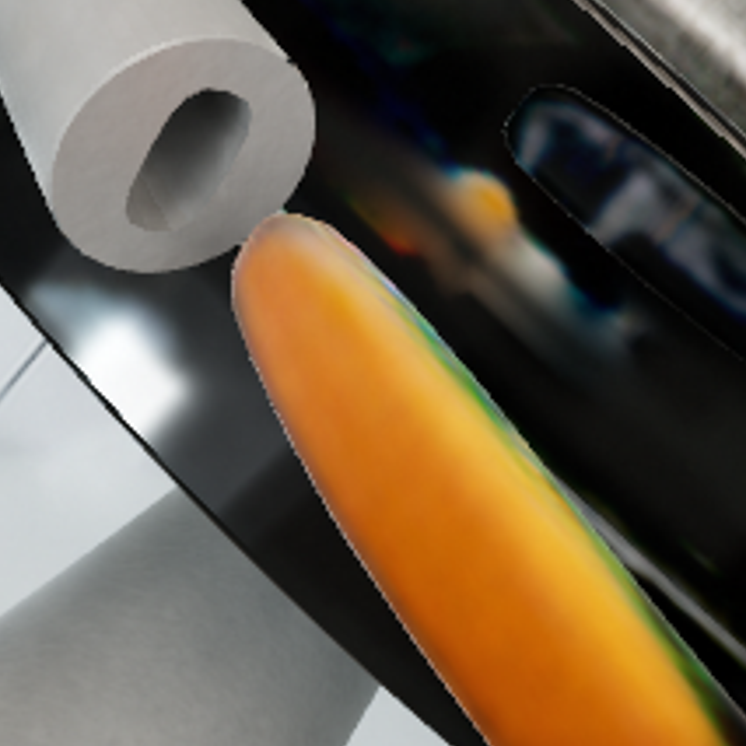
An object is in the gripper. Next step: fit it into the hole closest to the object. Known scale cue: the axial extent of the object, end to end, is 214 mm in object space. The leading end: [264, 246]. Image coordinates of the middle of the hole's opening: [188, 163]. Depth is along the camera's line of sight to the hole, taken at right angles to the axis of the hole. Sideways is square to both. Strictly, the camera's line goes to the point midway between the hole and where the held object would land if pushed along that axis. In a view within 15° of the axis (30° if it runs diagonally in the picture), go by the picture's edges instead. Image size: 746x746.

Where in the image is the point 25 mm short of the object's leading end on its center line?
[389, 426]
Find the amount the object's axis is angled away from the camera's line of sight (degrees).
48
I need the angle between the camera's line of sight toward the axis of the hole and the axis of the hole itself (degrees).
43
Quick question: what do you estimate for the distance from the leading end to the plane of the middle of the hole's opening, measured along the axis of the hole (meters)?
0.0102
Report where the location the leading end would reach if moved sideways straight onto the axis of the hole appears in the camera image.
[227, 224]
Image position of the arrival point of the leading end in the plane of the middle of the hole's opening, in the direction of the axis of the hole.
[224, 186]
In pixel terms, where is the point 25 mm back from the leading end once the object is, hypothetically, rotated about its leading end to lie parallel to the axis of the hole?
[391, 427]
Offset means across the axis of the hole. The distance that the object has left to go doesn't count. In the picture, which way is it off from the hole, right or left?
right
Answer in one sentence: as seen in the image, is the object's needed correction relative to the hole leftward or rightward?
Its needed correction is leftward.
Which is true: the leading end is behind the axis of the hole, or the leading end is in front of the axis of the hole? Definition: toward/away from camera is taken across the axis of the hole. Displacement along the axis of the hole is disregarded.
behind
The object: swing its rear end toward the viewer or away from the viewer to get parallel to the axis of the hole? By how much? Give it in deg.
1 degree away
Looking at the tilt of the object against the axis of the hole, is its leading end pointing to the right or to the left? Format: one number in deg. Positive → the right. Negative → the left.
0
